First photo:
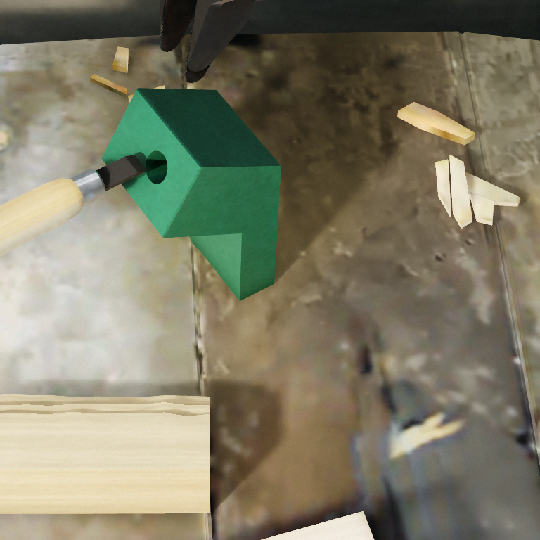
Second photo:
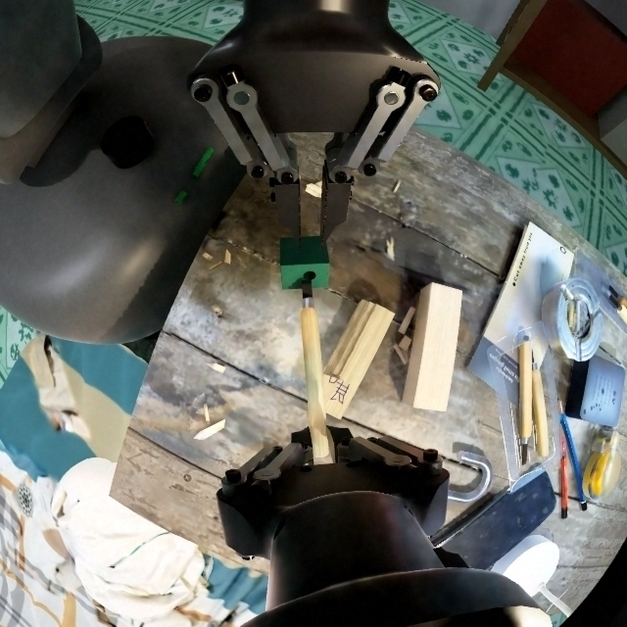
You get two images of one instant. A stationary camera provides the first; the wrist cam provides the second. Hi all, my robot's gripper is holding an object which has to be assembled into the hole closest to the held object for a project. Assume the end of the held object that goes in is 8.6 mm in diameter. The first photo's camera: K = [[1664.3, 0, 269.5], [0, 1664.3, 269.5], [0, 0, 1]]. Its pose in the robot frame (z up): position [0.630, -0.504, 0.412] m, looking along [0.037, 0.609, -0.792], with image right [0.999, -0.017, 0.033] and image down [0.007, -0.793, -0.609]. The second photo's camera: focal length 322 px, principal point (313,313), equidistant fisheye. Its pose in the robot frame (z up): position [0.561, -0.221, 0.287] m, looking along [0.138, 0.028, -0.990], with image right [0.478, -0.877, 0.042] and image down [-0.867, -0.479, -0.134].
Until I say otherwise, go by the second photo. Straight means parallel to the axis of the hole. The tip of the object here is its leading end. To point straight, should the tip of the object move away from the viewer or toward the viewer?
away
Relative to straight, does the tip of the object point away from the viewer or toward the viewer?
toward
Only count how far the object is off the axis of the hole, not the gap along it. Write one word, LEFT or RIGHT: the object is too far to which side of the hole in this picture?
LEFT
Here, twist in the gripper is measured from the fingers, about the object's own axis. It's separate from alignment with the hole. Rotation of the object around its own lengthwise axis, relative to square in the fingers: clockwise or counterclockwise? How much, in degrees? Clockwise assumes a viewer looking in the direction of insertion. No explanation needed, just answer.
counterclockwise, 1°
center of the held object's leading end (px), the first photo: (140,161)
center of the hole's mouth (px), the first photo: (156,167)
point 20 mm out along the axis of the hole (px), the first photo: (100,168)
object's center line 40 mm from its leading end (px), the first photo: (14,224)
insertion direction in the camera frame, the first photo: [0.71, -0.06, 0.70]
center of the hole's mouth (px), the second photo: (309,275)
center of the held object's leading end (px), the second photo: (306,279)
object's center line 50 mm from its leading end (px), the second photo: (311,349)
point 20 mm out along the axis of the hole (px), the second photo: (311,296)
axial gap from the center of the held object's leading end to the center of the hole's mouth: 0.39 cm
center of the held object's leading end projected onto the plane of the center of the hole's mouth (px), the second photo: (306,276)
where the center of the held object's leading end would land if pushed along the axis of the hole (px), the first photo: (151,161)
